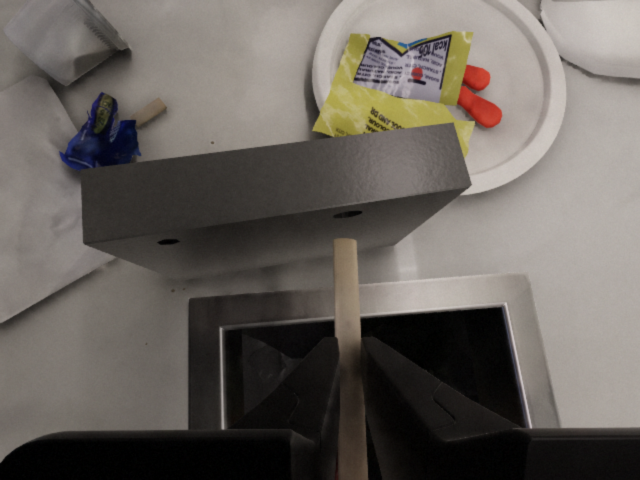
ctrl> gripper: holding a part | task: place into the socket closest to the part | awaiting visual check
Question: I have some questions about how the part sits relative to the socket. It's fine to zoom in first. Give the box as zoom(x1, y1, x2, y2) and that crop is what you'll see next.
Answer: zoom(290, 190, 430, 330)
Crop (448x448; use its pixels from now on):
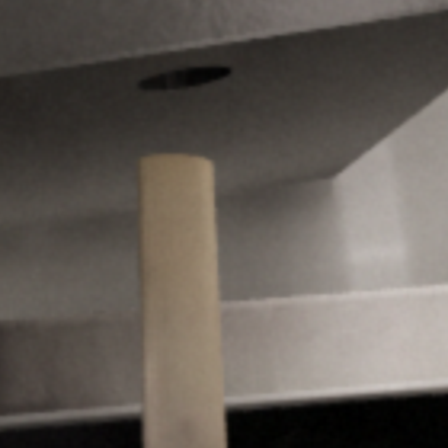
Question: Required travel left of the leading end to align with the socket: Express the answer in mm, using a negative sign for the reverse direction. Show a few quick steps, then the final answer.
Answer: Leading end at [174, 162], socket at [184, 78]
Gap along the axis ≈ 8.0 mm
Pushed straight in, it lands at [160, 93]
Its miss has a component of 26.3 px left
Scale that way ≈ 9.26 px/mm
Offset = 26.3 / 9.26 = 2.8 mm
So: -2.8
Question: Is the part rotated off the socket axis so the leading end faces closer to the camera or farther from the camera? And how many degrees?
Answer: Farther, 10 deg
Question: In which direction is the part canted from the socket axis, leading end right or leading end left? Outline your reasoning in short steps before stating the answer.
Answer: Leading end at [174, 162]
20 mm back along its center line: [181, 345]
If it were straight, that would be at [211, 346]
The difference has a component of 29.0 px left
At about 9.69 px/mm, that's 29.0 / 9.69 = 3.0 mm
Its rear end leans asin(3.0 / 20) = 9° that way, so its leading end points right
So: Right
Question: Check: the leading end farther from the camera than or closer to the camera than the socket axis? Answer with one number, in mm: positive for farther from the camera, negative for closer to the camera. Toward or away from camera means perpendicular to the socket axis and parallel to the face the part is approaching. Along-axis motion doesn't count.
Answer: 3.8
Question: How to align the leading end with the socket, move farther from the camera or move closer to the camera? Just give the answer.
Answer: Closer
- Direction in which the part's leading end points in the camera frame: [-0.01, -0.93, 0.36]
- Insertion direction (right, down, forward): [-0.18, -0.96, 0.22]
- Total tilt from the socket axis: 13 deg
